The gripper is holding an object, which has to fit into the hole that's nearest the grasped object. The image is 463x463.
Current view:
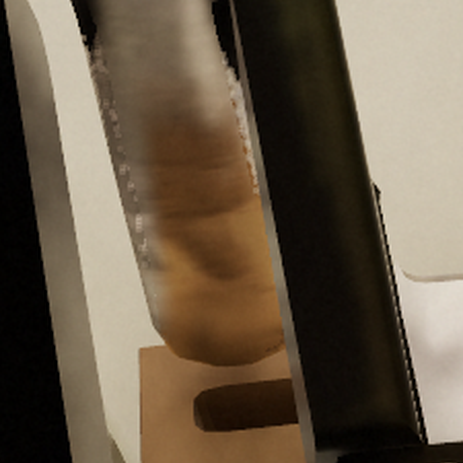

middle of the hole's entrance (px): (266, 403)
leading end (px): (234, 353)
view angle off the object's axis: 14.9 degrees
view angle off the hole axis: 32.1 degrees
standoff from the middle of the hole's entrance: 0.0039 m
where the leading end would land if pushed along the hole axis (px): (239, 371)

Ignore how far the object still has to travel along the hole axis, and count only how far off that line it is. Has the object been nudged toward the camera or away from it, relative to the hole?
Away from it

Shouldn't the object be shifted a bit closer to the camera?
Yes

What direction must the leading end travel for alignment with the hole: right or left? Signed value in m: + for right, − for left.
0.0019

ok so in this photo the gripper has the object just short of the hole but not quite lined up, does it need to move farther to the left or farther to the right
farther to the right

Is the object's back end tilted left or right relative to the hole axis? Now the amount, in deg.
right, 1.1 degrees

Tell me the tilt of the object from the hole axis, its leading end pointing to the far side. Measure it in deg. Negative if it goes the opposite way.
18.9

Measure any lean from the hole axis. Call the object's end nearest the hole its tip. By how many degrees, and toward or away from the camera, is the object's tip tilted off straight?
18.9 degrees, away from the camera.
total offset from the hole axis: 0.0057 m
